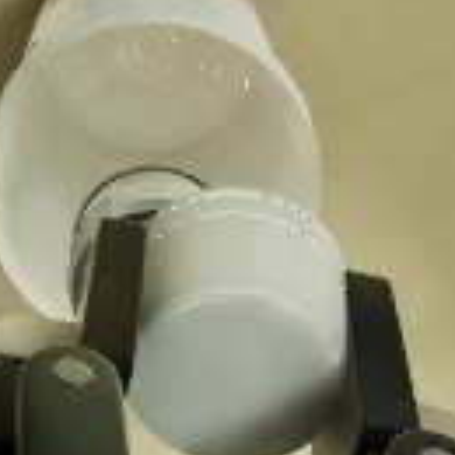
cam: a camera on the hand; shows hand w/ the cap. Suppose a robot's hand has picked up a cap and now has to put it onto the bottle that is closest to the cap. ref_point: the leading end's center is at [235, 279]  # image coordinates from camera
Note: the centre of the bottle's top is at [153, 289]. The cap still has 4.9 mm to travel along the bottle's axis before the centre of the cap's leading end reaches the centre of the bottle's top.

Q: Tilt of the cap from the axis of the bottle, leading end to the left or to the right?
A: right
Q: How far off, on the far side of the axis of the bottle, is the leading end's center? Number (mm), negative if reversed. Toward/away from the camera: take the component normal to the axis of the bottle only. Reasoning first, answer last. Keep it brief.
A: Leading end at [235, 279], bottle at [153, 289]
Gap along the axis ≈ 4.9 mm
Pushed straight on, it lands at [233, 267]
Its miss has a component of 13.8 px nearer to the camera
Scale that way ≈ 6.31 px/mm
Offset = 13.8 / 6.31 = 2.2 mm
So: -2.2
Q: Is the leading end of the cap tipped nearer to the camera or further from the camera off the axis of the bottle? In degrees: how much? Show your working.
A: Leading end at [235, 279]
20 mm back along its center line: [233, 367]
If it were straight, that would be at [245, 332]
The difference has a component of 36.2 px further from the camera
At about 7.08 px/mm, that's 36.2 / 7.08 = 5.1 mm
Its rear end leans asin(5.1 / 20) = 15° that way, so its leading end points nearer to the camera
So: 15° nearer
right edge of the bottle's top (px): [236, 281]
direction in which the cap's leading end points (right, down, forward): [0.08, -0.40, 0.91]
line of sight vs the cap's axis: 36°
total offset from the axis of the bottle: 12.6 mm
